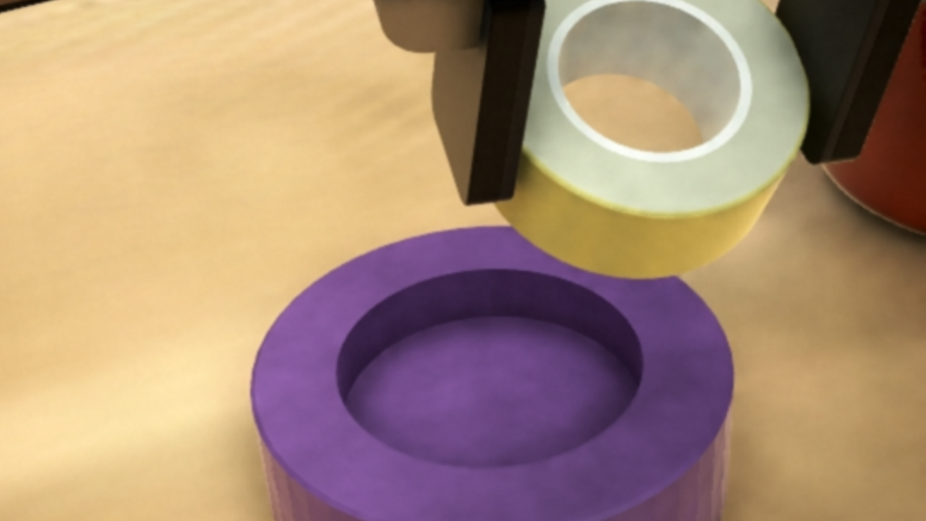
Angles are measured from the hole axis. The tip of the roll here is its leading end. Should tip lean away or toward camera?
toward

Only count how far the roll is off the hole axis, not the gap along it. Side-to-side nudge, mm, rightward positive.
-21.6 mm

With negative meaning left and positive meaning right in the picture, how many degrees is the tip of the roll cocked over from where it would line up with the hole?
-11°

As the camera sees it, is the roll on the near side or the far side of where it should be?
the near side

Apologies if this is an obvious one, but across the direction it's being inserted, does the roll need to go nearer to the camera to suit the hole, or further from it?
further
